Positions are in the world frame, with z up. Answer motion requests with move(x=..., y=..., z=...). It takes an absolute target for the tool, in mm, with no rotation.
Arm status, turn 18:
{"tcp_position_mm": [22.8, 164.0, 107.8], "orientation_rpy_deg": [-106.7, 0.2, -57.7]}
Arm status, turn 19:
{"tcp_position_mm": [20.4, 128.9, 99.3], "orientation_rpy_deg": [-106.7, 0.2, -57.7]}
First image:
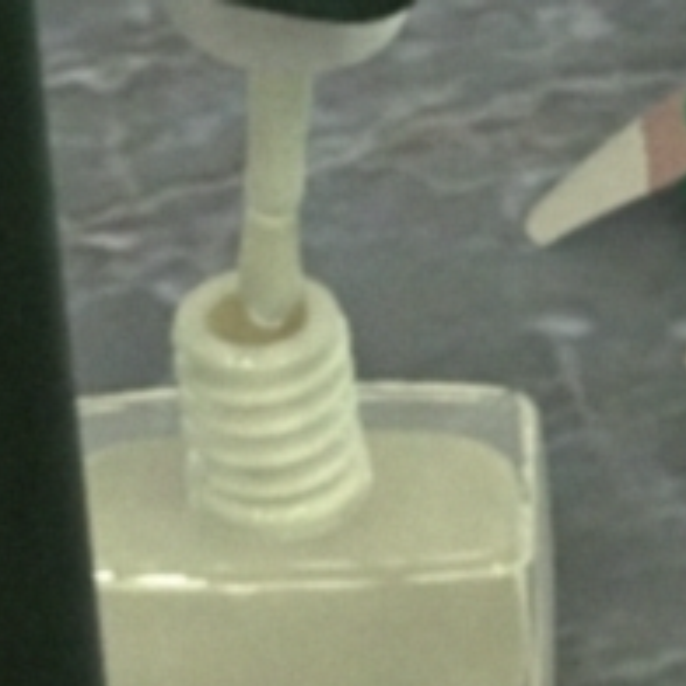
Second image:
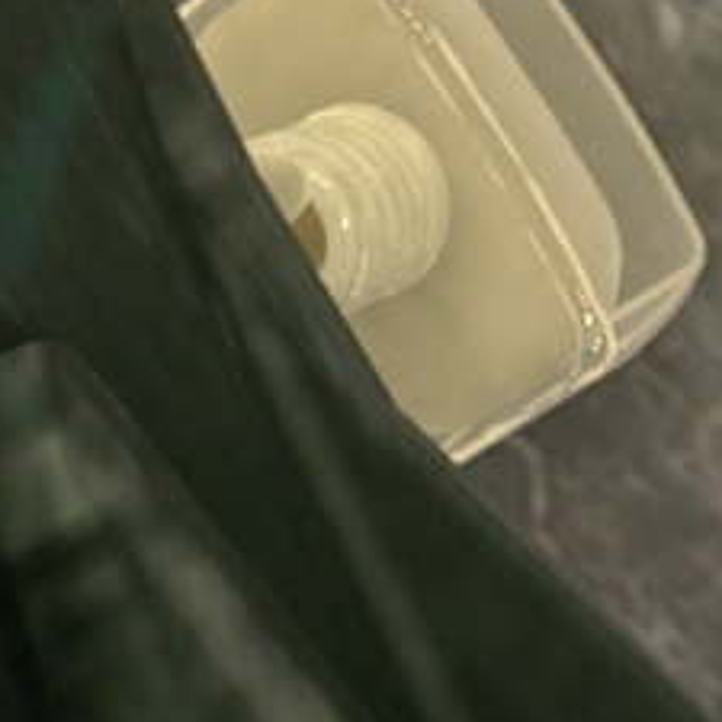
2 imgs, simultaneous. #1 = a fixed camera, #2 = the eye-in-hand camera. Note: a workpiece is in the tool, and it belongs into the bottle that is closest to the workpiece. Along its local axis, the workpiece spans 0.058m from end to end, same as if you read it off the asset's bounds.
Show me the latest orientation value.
[-106.7, 0.2, -57.7]
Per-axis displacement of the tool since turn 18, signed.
[-2.4, -35.1, -8.5]
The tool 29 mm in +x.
move(x=49.4, y=128.9, z=99.3)
